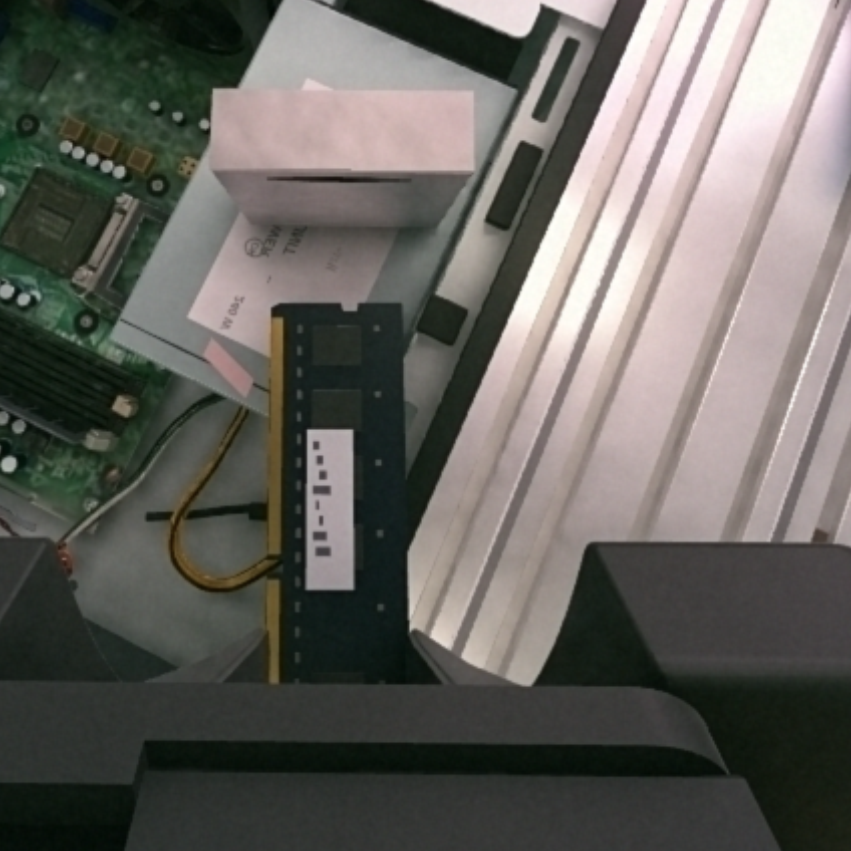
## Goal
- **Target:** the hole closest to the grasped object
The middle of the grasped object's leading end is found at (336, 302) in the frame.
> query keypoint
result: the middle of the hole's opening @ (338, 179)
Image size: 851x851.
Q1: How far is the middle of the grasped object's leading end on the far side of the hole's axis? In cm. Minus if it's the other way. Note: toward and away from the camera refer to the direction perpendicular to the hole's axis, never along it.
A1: +1.48

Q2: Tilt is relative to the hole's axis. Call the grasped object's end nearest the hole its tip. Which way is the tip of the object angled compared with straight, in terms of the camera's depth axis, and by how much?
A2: Away from the camera, 3°

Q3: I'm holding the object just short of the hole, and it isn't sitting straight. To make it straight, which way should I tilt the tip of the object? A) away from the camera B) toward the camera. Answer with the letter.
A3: B

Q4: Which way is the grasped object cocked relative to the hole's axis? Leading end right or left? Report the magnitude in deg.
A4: Left, 1°
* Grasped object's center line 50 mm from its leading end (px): (337, 533)
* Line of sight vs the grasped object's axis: 83°
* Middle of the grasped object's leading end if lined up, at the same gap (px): (336, 297)
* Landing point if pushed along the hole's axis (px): (338, 195)
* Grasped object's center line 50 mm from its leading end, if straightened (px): (332, 531)
